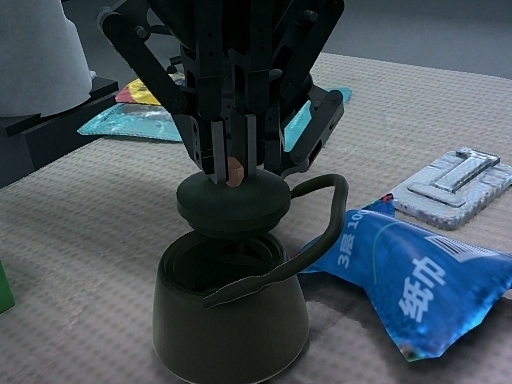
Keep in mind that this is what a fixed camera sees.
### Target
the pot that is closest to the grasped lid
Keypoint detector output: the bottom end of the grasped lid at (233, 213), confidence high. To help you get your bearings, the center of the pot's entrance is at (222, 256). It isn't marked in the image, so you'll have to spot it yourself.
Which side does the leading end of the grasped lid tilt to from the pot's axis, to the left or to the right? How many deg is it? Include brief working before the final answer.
Leading end at (233, 213)
30 mm back along its center line: (233, 167)
If it were straight, that would be at (228, 168)
The difference has a component of 4.3 px to the right
At about 1.78 px/mm, that's 4.3 / 1.78 = 2.4 mm
Its top leans asin(2.4 / 30) = 5° that way, so its leading end points to the left
Answer: left, 5°
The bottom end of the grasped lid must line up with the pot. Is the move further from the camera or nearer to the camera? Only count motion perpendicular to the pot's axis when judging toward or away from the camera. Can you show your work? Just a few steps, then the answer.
Leading end at (233, 213), pot at (222, 256)
Gap along the axis ≈ 23.6 mm
Pushed straight in, it lands at (237, 246)
Its miss has a component of 8.0 px further from the camera
Scale that way ≈ 0.96 px/mm
Offset = 8.0 / 0.96 = 8.3 mm
Answer: nearer
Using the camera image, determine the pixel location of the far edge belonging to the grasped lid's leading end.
(230, 190)
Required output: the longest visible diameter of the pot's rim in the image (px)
117 px
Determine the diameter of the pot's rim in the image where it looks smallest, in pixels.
68 px
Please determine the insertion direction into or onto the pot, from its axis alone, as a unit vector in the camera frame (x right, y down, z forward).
[0.08, 0.86, 0.50]
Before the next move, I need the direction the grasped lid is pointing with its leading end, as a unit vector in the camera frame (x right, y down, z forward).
[0.00, 0.88, 0.48]
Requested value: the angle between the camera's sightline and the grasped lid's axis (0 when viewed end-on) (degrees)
59°
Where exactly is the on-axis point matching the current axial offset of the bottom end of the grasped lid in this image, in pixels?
(217, 222)
